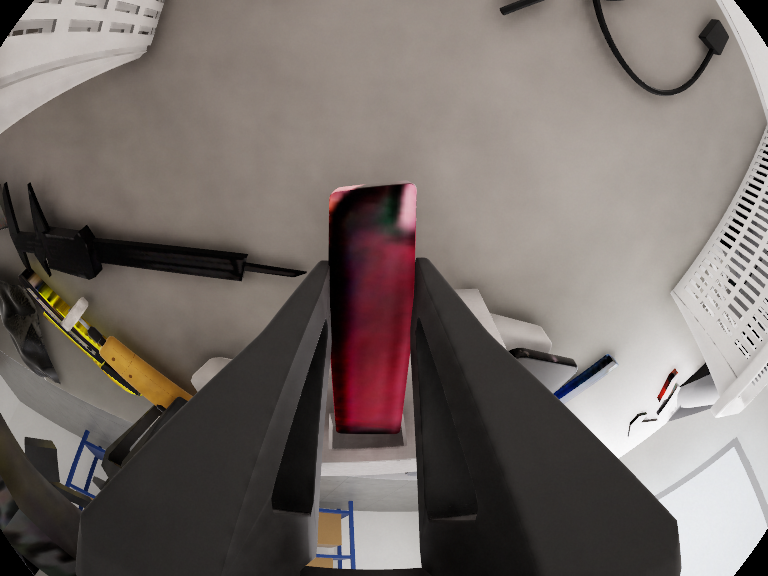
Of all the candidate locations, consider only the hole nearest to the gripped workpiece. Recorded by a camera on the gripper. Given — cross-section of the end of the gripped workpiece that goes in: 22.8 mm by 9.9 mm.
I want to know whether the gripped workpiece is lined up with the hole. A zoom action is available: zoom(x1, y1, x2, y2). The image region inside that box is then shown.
zoom(210, 210, 490, 490)
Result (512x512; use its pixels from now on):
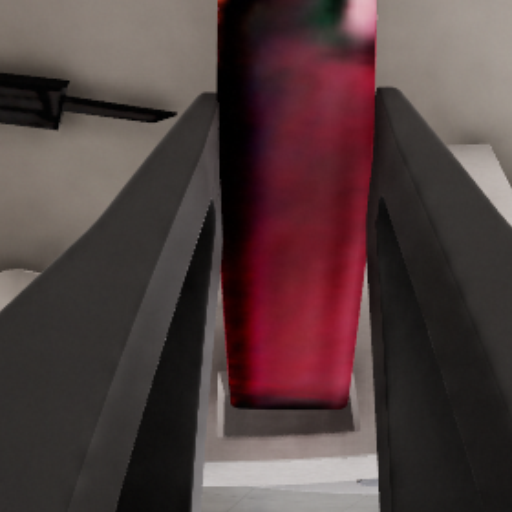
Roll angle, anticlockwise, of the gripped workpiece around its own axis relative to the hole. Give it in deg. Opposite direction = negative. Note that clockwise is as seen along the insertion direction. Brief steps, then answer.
Across its leading end, its midline runs from x=232, y=392 to x=345, y=393
Matched to the hole, that would run from x=232, y=394 to x=345, y=391
So it's rolled about 3° clockwise
Answer: -3
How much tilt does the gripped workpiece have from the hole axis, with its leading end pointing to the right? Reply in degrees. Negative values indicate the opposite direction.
-2
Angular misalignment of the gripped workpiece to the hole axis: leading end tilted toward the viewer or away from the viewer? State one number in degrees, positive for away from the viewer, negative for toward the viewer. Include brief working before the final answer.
If it were straight, the gripped workpiece would be seen about 28° from end-on
It's seen about 41° from end-on
Its tail end leans 41 - 28 = 13° away from the viewer, so its leading end points toward the viewer
Answer: -13
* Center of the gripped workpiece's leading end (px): x=289, y=393
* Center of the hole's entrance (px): x=287, y=401
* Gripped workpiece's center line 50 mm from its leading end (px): x=288, y=168
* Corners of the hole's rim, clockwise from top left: x=218, y=371, x=352, y=365, x=361, y=431, x=216, y=437
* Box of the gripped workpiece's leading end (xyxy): [230, 374, 347, 411]
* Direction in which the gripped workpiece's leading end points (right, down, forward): [-0.03, 0.92, 0.40]
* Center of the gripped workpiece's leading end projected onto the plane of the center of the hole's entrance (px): x=289, y=400
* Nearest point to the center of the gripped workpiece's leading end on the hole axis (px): x=286, y=394
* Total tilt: 14 deg
